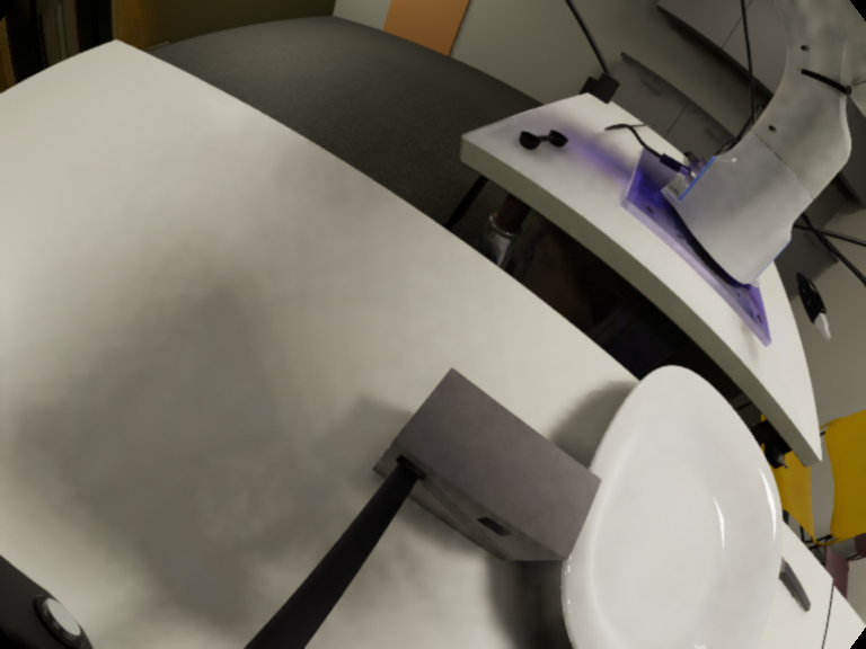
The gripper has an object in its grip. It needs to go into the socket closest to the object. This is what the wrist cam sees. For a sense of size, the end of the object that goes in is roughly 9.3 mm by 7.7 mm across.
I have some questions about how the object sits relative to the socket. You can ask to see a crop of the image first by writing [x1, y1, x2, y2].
[310, 430, 460, 580]
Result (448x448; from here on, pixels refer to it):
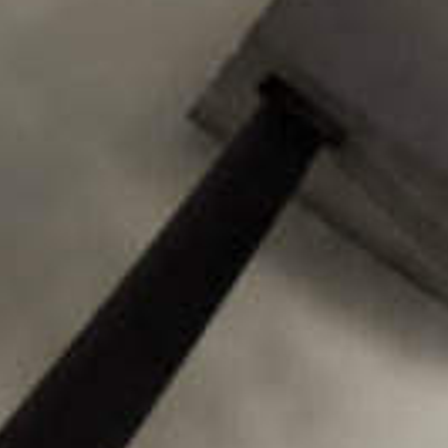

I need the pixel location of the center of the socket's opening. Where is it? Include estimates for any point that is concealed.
(304, 113)

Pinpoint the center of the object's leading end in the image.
(288, 128)

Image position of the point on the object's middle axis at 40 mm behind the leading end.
(98, 390)

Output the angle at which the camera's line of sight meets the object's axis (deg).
52.6°

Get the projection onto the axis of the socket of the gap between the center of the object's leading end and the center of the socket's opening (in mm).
3.3 mm

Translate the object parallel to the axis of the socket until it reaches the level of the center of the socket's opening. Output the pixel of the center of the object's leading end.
(304, 107)

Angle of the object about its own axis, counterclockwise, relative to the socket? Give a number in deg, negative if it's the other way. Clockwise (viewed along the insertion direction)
+5.4

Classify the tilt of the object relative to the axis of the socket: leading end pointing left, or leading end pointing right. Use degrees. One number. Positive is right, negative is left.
-2.1

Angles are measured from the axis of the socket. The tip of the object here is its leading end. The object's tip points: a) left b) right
a

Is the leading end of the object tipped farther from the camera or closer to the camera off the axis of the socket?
farther

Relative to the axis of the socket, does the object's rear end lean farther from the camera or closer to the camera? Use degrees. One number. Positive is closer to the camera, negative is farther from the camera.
+21.3

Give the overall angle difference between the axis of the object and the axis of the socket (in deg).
21.4°
